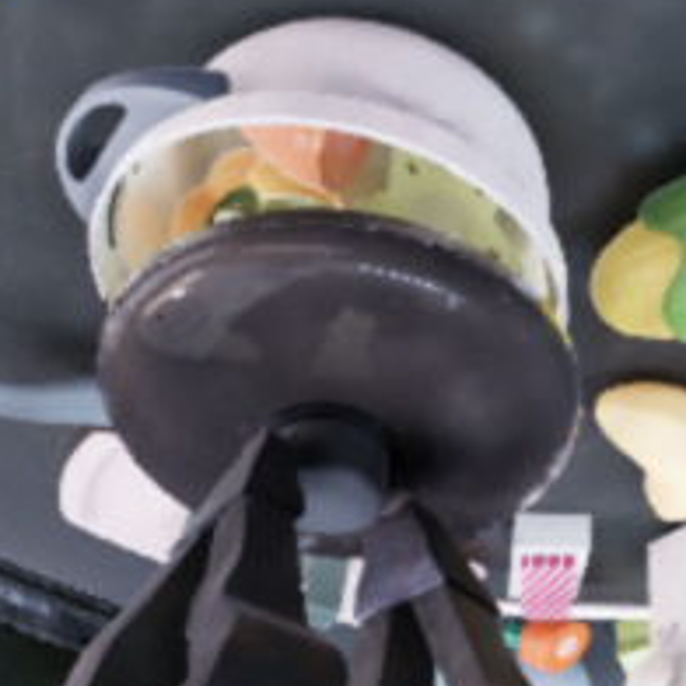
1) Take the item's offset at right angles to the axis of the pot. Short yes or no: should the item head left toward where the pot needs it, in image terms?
Yes

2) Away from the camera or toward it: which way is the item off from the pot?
away

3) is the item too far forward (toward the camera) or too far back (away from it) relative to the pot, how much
too far back, 13 mm

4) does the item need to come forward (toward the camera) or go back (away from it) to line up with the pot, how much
forward, 13 mm

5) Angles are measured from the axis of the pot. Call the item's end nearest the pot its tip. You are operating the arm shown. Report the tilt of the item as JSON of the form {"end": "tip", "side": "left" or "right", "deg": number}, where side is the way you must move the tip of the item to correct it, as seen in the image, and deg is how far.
{"end": "tip", "side": "right", "deg": 3}

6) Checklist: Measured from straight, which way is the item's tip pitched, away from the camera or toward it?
The tip is pitched 10° away from the camera.

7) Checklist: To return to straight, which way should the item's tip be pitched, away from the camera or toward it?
The tip should be pitched 10° toward the camera.

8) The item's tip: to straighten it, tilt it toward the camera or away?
Toward, by 10°.
